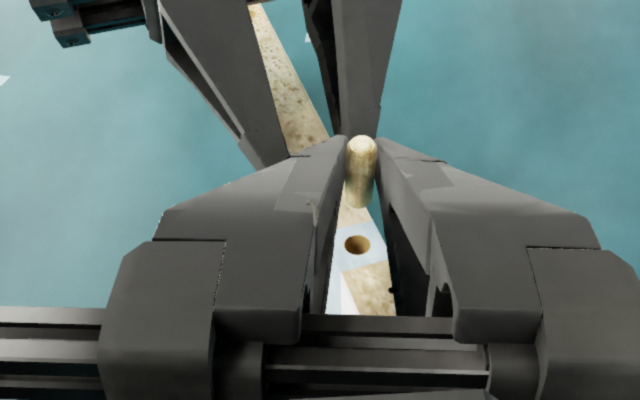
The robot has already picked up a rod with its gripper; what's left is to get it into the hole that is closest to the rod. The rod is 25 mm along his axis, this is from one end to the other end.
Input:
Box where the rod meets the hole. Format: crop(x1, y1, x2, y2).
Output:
crop(280, 120, 500, 340)
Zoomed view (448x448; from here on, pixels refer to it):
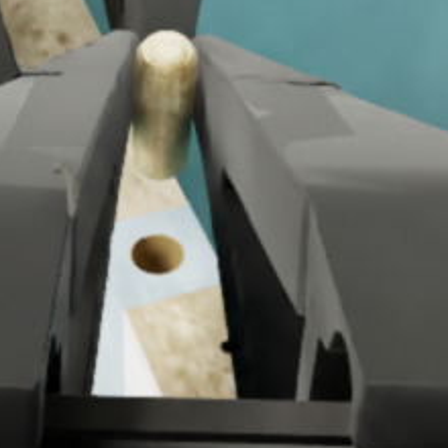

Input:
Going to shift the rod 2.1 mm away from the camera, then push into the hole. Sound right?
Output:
No. That move goes the wrong way. Tilt the rod's rear end 2° left and 12° away from the camera, pivoting on its lower end. Shift the rod 2.1 mm towards the camera. Then guide it straight in.
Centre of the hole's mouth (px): [157, 254]
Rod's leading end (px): [159, 162]
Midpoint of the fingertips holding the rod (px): [166, 49]
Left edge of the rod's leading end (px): [131, 161]
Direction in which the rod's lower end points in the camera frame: [0.01, 0.57, 0.82]
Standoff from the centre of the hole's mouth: 17.0 mm
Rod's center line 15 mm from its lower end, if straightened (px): [160, 80]
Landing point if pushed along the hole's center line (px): [158, 244]
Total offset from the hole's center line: 2.1 mm
